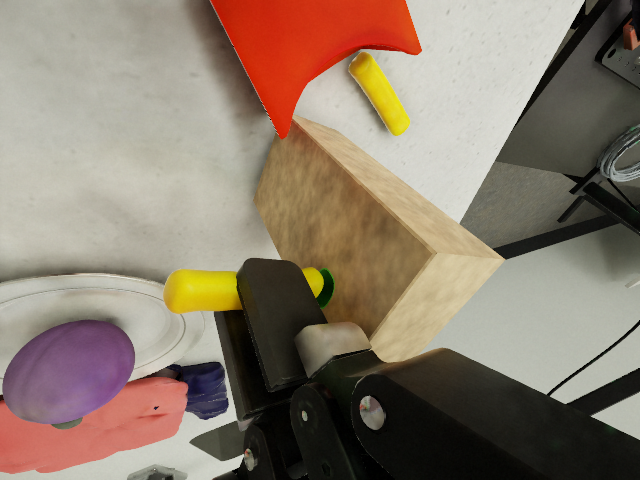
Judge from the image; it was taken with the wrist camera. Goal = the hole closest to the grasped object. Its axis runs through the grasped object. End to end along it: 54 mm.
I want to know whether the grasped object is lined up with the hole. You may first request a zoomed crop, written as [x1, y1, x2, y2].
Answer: [170, 190, 360, 380]
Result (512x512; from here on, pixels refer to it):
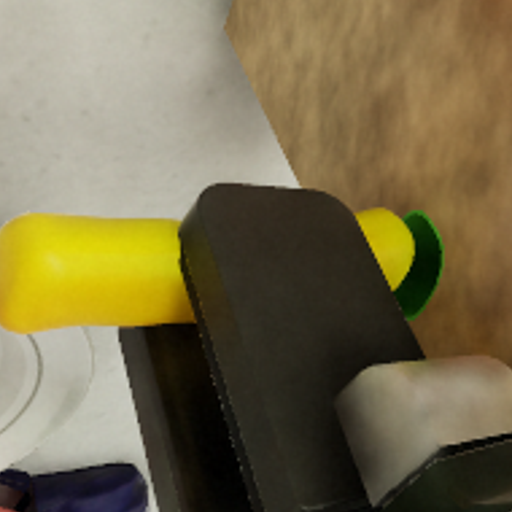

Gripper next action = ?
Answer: Swing the grasped object's rear end 3° toward the top of the picture and 11° to the far side, pivoting on its leading end. Move the grasped object 2 mm toward the bottom of the picture and 4 mm to the near side. Then push it straight in.

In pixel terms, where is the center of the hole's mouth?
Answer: (410, 266)

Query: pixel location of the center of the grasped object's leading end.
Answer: (391, 254)

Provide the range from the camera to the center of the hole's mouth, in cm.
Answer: 11.3 cm

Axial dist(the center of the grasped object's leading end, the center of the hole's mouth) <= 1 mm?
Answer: yes

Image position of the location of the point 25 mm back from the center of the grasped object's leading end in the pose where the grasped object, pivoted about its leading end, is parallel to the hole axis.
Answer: (230, 254)

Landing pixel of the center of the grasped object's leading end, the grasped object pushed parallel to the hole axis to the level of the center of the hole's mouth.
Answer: (397, 254)

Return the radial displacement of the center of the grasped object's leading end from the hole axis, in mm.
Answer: 4 mm
